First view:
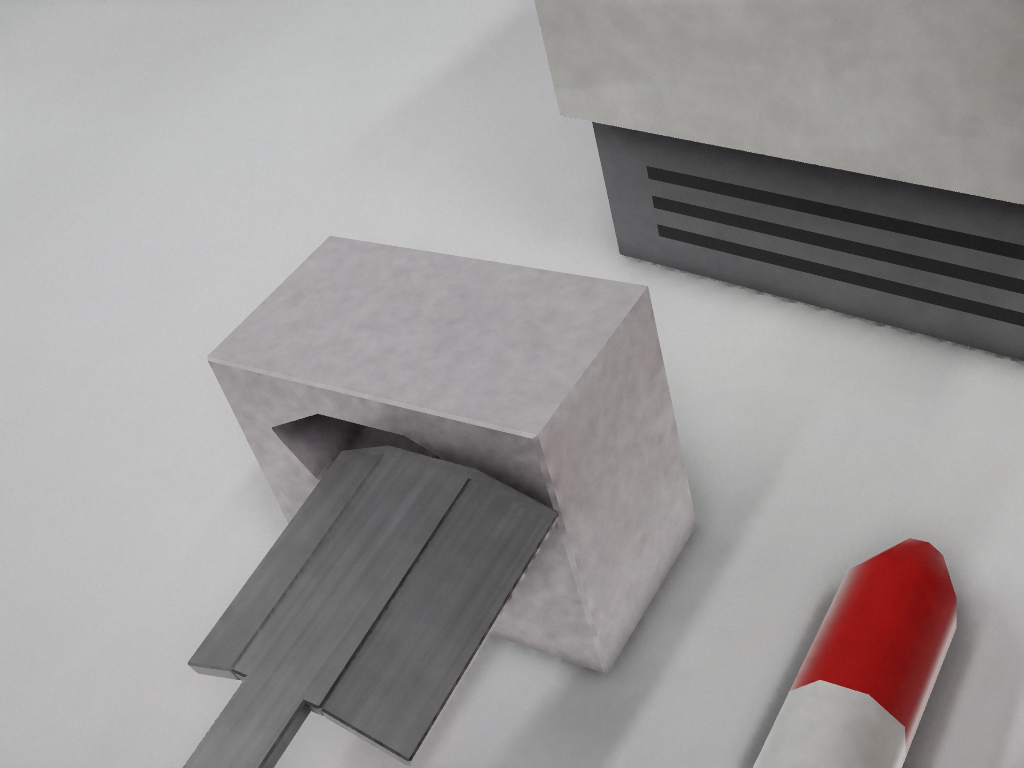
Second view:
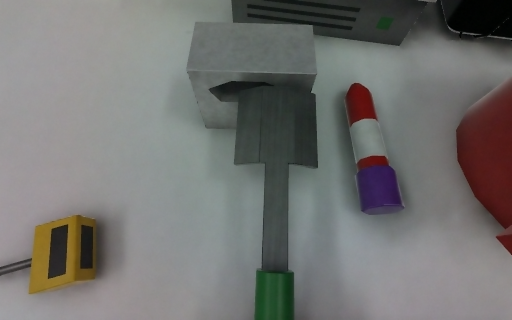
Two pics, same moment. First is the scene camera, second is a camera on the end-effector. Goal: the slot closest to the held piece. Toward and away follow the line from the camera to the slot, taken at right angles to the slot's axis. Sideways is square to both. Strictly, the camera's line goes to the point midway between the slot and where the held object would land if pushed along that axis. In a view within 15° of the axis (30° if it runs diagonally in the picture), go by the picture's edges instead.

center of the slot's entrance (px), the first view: (376,463)
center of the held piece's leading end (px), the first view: (448,485)
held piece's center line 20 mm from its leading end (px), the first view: (372,600)
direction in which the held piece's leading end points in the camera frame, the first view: [0.48, -0.72, 0.49]
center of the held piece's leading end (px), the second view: (277,93)
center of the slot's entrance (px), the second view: (248,92)
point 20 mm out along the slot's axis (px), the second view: (246,126)
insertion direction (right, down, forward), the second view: [0.03, -0.91, 0.41]
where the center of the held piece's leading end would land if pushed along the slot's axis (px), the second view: (277,91)
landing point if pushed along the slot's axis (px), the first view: (453,479)
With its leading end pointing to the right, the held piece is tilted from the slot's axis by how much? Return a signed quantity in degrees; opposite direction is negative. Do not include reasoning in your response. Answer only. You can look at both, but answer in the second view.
1
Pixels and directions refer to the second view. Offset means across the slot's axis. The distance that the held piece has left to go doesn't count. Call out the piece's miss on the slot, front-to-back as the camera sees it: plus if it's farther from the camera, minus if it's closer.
-0.8 mm
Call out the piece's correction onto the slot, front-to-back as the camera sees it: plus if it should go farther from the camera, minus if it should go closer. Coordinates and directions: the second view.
+0.8 mm
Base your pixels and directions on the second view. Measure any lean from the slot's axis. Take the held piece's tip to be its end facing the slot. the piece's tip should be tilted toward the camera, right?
no
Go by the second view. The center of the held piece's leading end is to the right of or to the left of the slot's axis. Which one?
right
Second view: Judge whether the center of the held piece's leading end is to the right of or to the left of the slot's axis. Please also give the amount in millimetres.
14.3 mm right
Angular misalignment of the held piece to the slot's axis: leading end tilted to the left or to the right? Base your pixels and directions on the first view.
left
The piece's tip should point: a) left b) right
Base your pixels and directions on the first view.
b
